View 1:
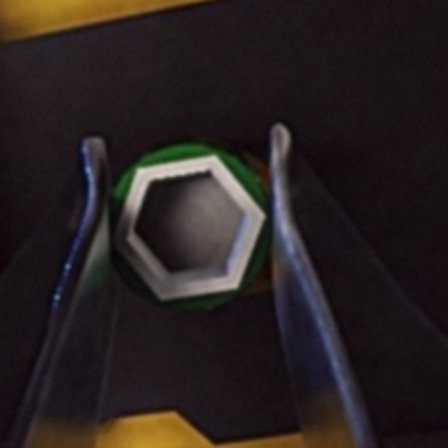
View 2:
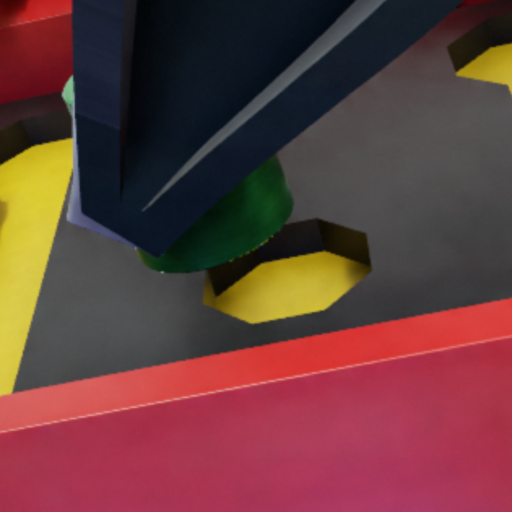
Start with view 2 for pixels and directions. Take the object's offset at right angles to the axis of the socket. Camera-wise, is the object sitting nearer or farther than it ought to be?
nearer
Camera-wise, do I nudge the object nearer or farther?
farther
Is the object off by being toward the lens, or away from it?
Toward the lens, 3 mm.
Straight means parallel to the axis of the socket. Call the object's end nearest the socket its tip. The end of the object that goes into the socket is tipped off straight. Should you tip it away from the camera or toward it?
away
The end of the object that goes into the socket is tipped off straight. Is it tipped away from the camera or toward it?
toward
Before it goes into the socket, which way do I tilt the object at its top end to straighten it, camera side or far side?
Camera side
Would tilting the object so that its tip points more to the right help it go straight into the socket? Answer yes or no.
no
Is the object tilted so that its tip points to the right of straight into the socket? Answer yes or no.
yes
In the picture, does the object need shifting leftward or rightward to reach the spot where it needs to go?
It needs shifting rightward.
